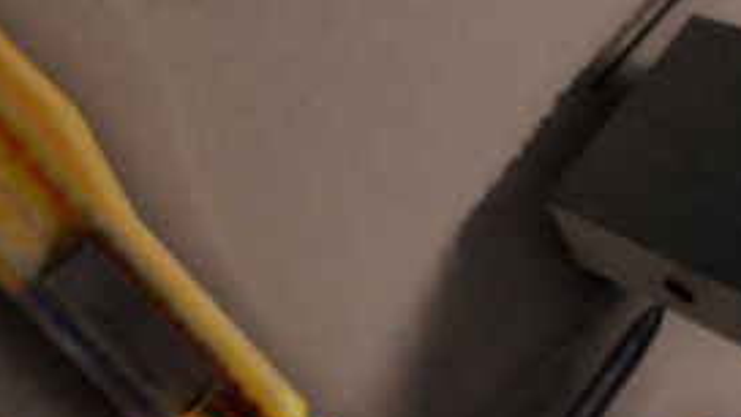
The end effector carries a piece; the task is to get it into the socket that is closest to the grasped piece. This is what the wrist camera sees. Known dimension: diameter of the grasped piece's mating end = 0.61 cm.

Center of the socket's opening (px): (679, 291)
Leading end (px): (664, 301)
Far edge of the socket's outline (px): (675, 296)
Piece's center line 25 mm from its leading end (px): (594, 401)
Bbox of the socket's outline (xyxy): [662, 278, 695, 303]
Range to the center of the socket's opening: 16.6 cm
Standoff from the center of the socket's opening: 2 mm
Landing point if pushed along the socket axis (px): (671, 292)
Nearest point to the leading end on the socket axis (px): (672, 300)
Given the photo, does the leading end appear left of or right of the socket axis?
Left
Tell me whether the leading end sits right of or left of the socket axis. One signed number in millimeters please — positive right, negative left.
-1
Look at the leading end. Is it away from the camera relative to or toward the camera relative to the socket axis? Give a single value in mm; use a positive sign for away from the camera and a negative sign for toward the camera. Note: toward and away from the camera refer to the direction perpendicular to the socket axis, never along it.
+3
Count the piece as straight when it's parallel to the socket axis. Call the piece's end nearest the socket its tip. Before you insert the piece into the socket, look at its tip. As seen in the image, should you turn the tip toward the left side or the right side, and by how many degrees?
The right side, 3 degrees
